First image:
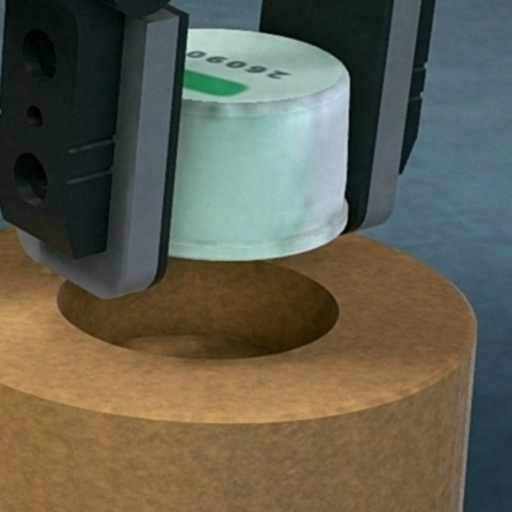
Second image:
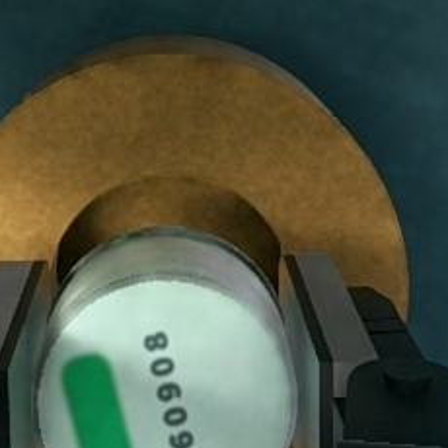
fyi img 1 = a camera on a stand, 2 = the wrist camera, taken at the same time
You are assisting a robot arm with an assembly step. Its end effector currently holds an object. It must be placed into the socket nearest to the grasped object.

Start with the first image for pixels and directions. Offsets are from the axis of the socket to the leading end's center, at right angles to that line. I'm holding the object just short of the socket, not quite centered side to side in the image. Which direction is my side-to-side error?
Rightward.
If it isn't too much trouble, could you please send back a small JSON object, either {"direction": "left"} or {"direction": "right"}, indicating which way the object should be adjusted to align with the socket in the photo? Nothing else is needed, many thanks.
{"direction": "left"}
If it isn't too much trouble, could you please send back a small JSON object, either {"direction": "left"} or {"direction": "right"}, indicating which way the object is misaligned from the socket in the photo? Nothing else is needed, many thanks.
{"direction": "right"}
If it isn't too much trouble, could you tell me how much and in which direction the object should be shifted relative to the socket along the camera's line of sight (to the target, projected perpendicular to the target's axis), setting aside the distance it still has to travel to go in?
2.4 mm away from the camera
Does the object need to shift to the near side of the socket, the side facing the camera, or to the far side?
far
